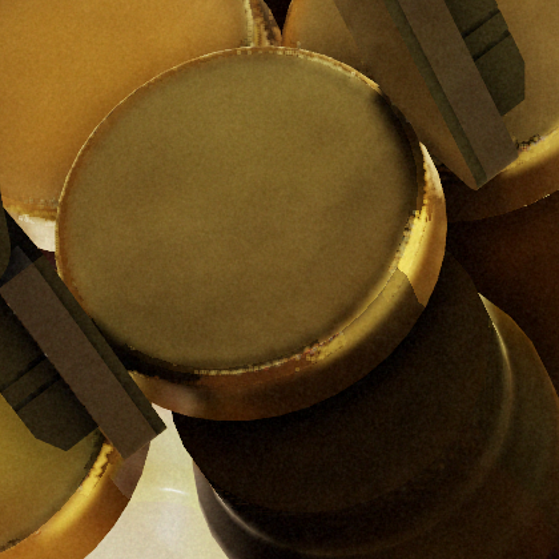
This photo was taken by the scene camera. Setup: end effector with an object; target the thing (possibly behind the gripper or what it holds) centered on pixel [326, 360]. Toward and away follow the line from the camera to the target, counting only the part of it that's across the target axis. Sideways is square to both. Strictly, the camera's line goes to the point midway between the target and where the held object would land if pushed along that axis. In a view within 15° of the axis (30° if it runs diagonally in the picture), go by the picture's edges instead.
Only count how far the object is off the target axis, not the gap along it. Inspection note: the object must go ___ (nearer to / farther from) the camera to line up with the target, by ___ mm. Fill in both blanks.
Nearer to, 17.4 mm
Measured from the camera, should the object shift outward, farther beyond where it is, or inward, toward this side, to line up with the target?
Inward
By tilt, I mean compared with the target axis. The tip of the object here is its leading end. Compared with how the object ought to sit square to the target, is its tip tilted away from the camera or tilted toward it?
Away from the camera
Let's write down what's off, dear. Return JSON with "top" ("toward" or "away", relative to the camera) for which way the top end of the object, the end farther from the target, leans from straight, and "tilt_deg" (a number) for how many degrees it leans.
{"top": "toward", "tilt_deg": 3.4}
